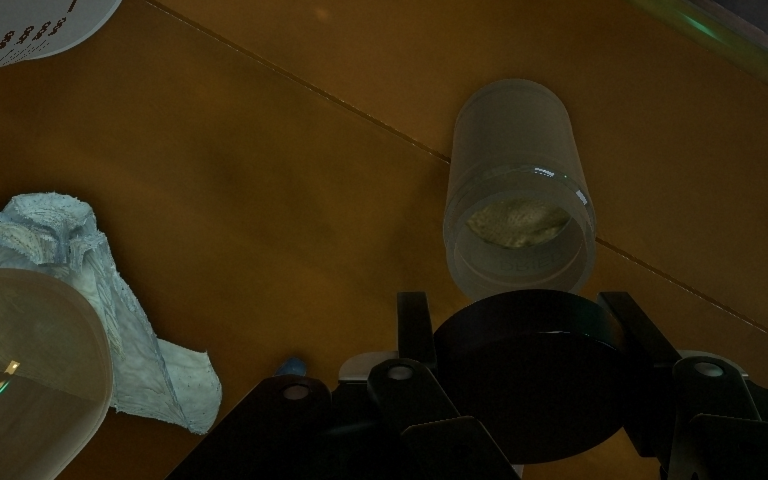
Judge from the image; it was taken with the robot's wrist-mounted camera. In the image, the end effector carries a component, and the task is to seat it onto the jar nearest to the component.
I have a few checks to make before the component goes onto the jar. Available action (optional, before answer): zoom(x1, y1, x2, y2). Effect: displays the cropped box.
zoom(190, 20, 650, 480)
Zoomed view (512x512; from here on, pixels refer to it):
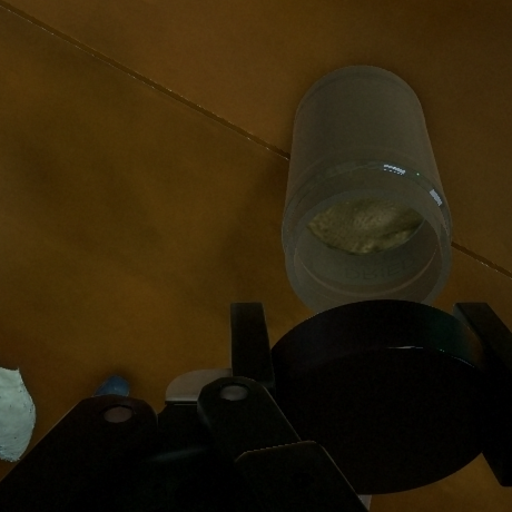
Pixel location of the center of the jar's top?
(367, 262)
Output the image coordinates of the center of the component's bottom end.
(370, 379)
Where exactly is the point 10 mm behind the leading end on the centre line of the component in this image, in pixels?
(378, 420)
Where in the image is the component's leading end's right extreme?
(484, 367)
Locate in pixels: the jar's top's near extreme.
(362, 188)
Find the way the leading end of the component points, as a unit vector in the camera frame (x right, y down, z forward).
[0.00, -0.63, 0.77]
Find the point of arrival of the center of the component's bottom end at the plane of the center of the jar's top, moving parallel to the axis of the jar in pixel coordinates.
(364, 279)
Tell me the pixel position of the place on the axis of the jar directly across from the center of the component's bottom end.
(374, 361)
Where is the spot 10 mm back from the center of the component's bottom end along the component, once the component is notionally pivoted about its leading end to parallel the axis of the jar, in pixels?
(372, 414)
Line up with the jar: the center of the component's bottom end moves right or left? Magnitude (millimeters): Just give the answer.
Right, 1 mm
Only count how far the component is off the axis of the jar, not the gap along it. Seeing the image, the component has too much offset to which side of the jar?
The left
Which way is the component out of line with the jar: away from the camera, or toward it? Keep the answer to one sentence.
It is out of line away from the camera.
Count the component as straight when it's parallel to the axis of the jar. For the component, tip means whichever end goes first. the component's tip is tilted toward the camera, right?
yes
